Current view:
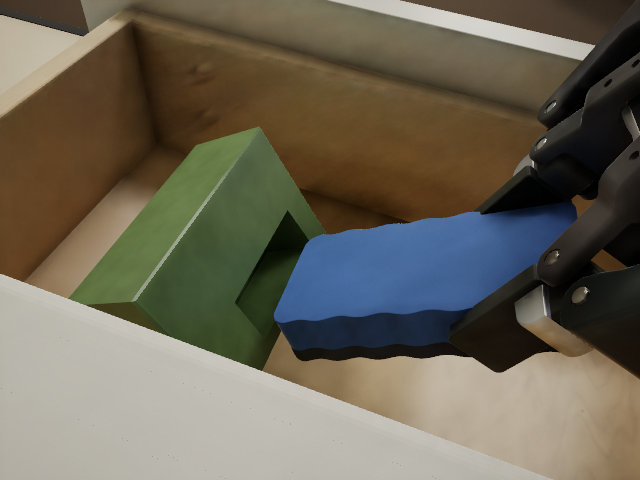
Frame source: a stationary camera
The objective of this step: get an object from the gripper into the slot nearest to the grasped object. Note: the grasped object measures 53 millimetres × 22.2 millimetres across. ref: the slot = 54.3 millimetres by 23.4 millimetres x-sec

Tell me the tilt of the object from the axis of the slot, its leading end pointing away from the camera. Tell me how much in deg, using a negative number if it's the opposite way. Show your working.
Leading end at [300, 295]
50 mm back along its center line: [417, 284]
If it were straight, that would be at [411, 288]
The difference has a component of 6.9 px further from the camera
At about 1.15 px/mm, that's 6.9 / 1.15 = 6.0 mm
Its tail end leans asin(6.0 / 50) = 7° that way, so its leading end points nearer to the camera
Answer: -7
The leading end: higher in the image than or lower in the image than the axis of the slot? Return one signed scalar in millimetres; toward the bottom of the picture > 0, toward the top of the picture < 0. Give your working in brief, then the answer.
Leading end at [300, 295], slot at [277, 271]
Gap along the axis ≈ 10.7 mm
Pushed straight in, it lands at [280, 296]
Its miss has a component of 25.3 px toward the bottom of the picture
Scale that way ≈ 2.36 px/mm
Offset = 25.3 / 2.36 = 10.7 mm
Answer: 10.7
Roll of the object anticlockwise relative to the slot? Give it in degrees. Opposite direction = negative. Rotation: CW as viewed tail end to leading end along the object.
-4
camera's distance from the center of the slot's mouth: 22.6 cm
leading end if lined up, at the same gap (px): [297, 269]
